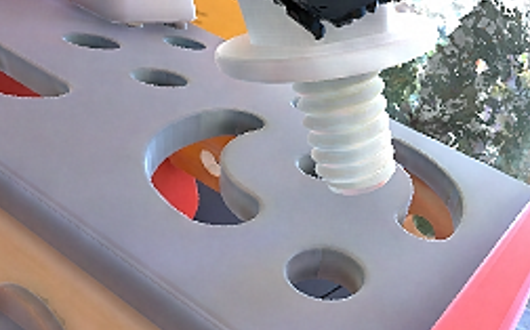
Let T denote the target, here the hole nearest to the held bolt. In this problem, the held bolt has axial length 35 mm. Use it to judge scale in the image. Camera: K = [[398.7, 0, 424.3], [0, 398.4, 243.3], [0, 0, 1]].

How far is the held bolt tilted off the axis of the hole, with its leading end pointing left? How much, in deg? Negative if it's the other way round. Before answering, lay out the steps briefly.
Leading end at (361, 178)
20 mm back along its center line: (338, 71)
If it were straight, that would be at (385, 74)
The difference has a component of 46.5 px left
At about 6.2 px/mm, that's 46.5 / 6.2 = 7.5 mm
Its top leans asin(7.5 / 20) = 22° that way, so its leading end points right
Final answer: -22
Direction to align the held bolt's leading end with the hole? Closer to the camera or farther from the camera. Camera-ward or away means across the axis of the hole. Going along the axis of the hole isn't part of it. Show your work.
Leading end at (361, 178), hole at (326, 271)
Gap along the axis ≈ 18.1 mm
Pushed straight in, it lands at (343, 251)
Its miss has a component of 22.7 px farther from the camera
Scale that way ≈ 2.93 px/mm
Offset = 22.7 / 2.93 = 7.7 mm
Final answer: Closer
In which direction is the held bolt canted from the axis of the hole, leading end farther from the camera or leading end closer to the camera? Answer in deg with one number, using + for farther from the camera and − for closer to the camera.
3
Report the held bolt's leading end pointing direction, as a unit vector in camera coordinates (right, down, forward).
[0.08, 0.79, 0.61]
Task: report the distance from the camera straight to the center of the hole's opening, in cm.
8.3 cm
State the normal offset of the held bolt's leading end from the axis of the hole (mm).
8.1 mm
